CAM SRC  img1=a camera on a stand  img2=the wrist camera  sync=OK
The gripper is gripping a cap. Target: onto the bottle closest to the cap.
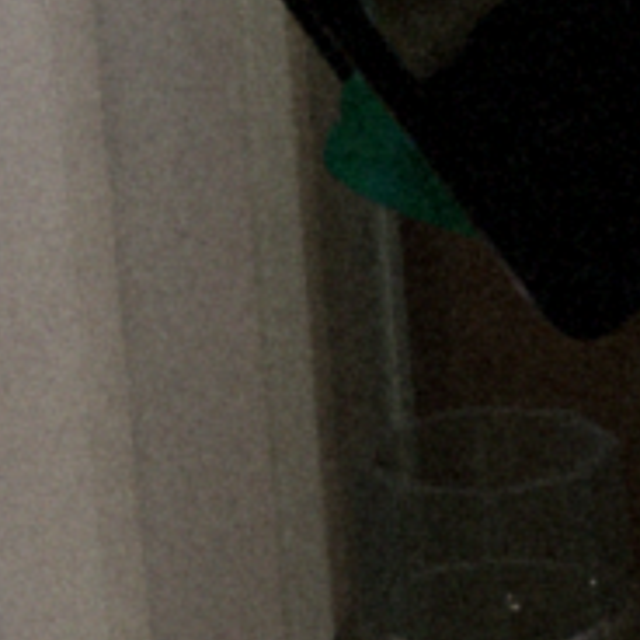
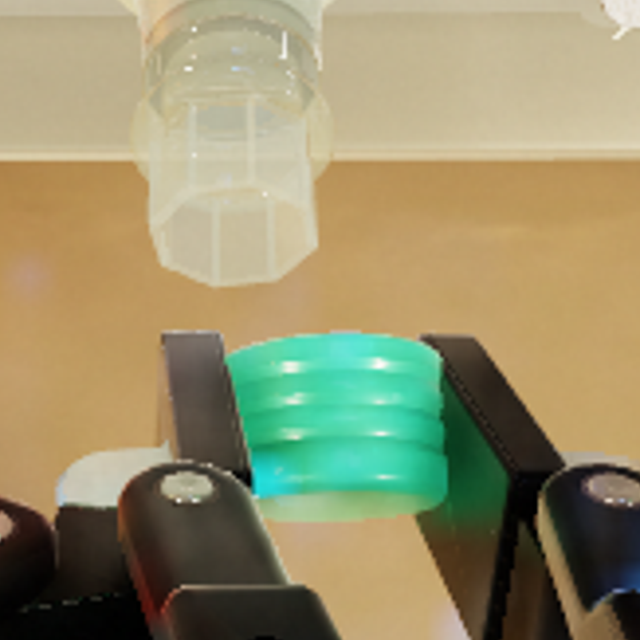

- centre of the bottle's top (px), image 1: [485, 450]
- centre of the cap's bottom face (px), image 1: [482, 212]
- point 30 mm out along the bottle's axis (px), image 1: [461, 73]
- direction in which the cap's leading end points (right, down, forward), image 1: [-0.26, 0.95, 0.16]
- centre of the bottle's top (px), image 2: [233, 235]
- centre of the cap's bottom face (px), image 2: [326, 360]
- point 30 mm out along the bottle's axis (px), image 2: [237, 451]
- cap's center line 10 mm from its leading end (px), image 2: [330, 446]
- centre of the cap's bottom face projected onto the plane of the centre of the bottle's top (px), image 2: [319, 256]
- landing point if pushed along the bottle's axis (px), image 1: [494, 400]

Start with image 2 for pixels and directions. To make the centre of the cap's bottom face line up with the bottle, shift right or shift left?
left

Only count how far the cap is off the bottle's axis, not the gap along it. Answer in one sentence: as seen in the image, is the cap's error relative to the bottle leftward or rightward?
Its error is rightward.

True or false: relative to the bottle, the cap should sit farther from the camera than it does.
False

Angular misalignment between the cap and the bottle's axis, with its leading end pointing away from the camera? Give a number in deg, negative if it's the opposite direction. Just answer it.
-20.4

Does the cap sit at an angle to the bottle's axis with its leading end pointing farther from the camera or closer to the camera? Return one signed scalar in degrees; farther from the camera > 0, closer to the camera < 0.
-20.4
